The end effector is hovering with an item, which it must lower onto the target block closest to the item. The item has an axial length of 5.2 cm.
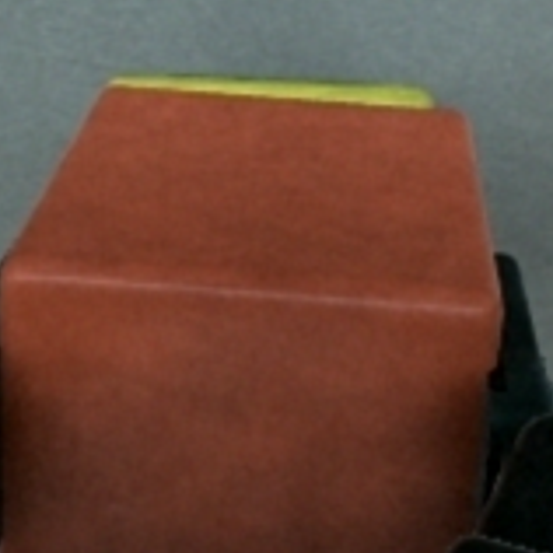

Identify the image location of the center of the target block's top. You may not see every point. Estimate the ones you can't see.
(262, 244)
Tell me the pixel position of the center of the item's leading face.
(275, 261)
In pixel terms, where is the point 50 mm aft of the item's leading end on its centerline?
(238, 495)
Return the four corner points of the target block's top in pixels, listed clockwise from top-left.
(105, 78), (432, 91), (421, 414), (87, 402)
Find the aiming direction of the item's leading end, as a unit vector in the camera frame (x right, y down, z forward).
[0.02, -0.25, 0.97]
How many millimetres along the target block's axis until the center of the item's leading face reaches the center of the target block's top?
Can't tell exactly from nearly end-on: about 0 to 19 mm. A side view would settle it.
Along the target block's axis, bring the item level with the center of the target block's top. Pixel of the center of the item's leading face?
(278, 248)
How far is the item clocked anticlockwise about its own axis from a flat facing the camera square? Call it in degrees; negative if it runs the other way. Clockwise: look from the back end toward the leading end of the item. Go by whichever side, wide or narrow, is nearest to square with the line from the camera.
5
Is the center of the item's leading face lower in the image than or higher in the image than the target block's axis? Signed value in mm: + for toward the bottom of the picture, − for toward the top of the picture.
0.5
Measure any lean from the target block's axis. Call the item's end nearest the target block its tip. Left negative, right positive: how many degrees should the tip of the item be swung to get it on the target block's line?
-2°
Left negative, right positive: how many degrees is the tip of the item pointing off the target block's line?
2°
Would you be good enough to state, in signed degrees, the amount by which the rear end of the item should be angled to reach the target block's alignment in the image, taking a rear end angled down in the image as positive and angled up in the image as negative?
-20°
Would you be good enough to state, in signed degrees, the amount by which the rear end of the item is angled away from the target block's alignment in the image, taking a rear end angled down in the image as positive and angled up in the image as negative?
+20°
